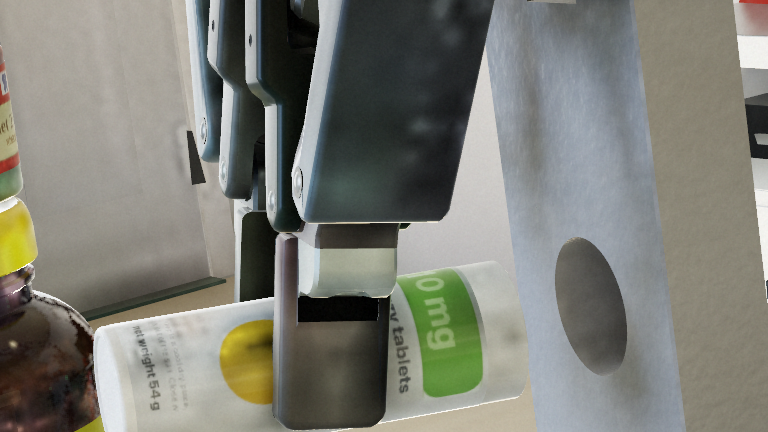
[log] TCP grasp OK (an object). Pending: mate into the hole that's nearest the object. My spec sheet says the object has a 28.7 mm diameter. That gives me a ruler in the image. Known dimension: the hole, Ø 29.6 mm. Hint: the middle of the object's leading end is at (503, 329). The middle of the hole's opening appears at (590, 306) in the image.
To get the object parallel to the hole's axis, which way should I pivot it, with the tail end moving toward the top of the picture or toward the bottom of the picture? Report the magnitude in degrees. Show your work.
Leading end at (503, 329)
50 mm back along its center line: (267, 370)
If it were straight, that would be at (278, 385)
The difference has a component of 16.8 px toward the top of the picture
At about 5.08 px/mm, that's 16.8 / 5.08 = 3.3 mm
Its tail end leans asin(3.3 / 50) = 4° that way, so its leading end points toward the bottom of the picture
So: down, 4 deg

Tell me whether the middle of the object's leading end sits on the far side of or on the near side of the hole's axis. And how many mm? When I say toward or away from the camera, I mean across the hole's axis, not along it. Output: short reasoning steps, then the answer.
Leading end at (503, 329), hole at (590, 306)
Gap along the axis ≈ 20.3 mm
Pushed straight in, it lands at (589, 308)
Its miss has a component of 1.2 px to the far side
Scale that way ≈ 2.19 px/mm
Offset = 1.2 / 2.19 = 0.5 mm
So: far side, 0.5 mm

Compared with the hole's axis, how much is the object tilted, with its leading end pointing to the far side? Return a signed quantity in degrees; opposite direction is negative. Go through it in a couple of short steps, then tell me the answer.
If it were straight, the object would be seen about 65° from end-on
It's seen about 71° from end-on
Its tail end leans 71 - 65 = 6° to the far side, so its leading end points to the near side
So: -6

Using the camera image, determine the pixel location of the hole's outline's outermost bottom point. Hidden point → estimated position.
(607, 376)

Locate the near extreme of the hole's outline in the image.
(622, 298)

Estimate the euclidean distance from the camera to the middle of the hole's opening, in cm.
47.2 cm

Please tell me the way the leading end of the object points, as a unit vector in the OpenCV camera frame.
[0.95, -0.15, 0.28]

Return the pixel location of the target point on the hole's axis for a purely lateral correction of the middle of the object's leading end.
(504, 328)
